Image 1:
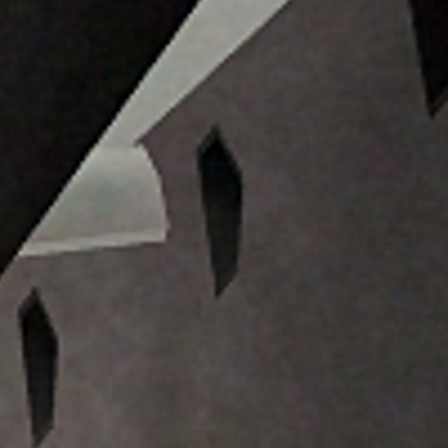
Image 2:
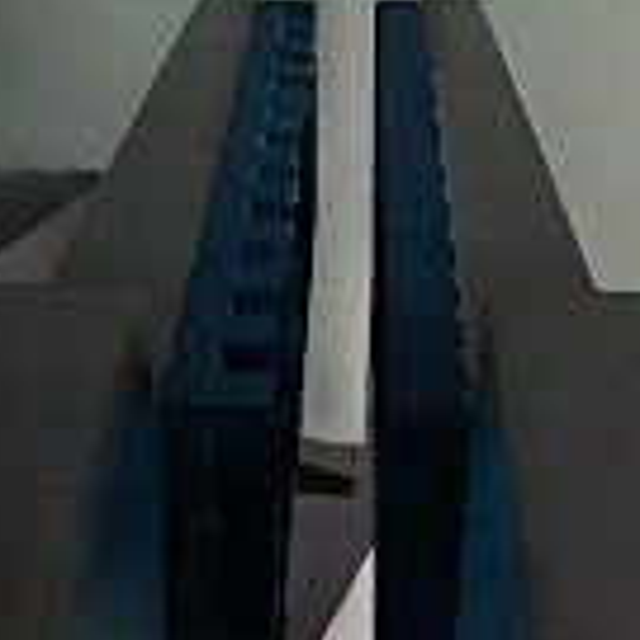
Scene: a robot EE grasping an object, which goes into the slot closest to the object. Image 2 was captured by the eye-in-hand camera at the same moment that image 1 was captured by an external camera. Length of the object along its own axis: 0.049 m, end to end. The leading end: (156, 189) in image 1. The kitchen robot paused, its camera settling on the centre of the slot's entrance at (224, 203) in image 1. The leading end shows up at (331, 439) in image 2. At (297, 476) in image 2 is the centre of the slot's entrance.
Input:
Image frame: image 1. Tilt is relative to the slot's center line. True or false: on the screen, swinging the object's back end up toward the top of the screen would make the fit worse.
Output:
False
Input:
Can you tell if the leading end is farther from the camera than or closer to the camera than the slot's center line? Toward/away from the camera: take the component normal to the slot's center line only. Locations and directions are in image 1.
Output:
Farther
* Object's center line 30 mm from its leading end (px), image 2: (333, 25)
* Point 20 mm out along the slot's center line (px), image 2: (338, 231)
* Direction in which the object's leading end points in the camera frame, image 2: [-0.01, 0.96, 0.28]
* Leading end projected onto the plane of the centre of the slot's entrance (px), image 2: (326, 468)
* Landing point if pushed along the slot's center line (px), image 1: (199, 195)
